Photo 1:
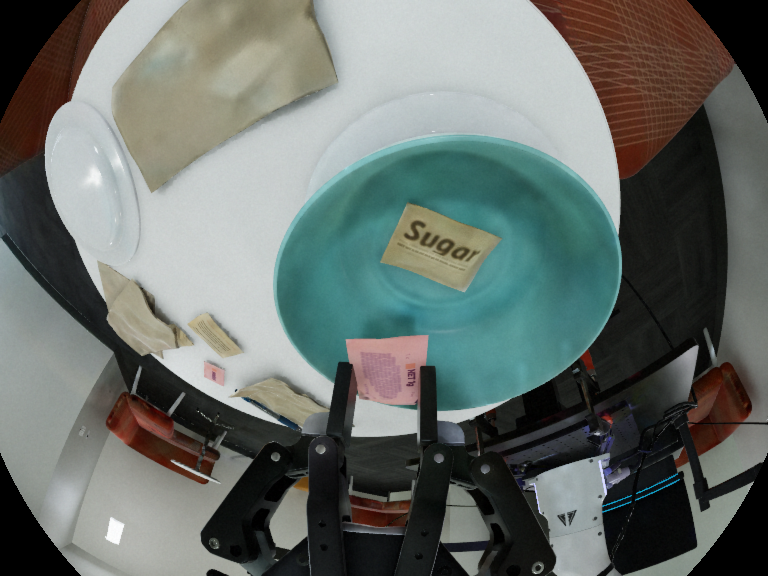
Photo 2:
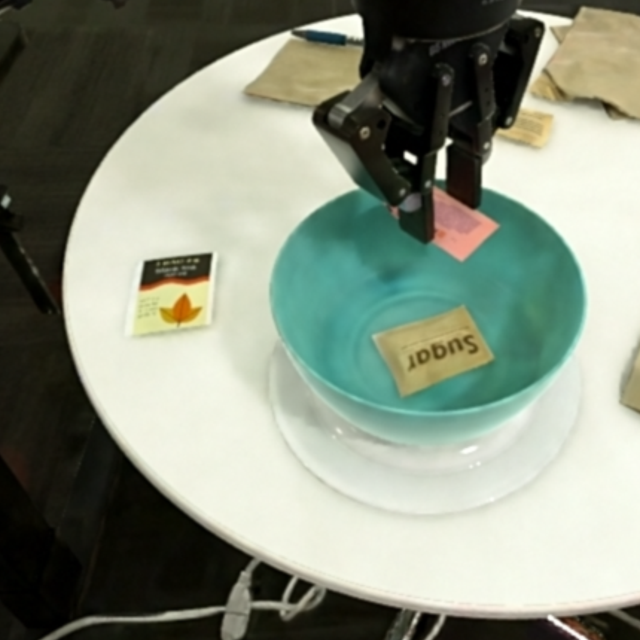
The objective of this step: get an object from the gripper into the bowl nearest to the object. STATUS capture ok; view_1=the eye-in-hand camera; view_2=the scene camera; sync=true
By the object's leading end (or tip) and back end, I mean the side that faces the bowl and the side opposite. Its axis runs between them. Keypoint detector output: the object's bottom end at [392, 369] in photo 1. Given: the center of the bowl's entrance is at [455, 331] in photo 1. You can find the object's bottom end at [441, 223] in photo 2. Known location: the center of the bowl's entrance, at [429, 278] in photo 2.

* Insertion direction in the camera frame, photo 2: [-0.04, 0.69, 0.72]
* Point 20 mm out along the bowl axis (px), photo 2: [430, 253]
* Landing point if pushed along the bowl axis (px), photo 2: [440, 236]
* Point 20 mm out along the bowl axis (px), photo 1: [459, 367]
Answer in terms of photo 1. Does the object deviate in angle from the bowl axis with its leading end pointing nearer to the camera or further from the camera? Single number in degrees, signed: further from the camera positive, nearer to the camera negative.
-0.6
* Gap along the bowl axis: 9.9 mm
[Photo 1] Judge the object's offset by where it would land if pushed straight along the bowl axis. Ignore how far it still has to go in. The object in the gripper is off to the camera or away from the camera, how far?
Away from the camera, 15.7 mm.
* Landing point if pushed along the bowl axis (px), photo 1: [393, 353]
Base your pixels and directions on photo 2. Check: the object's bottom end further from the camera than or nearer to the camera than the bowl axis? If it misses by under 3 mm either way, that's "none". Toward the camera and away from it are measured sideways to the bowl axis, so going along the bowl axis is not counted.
Further
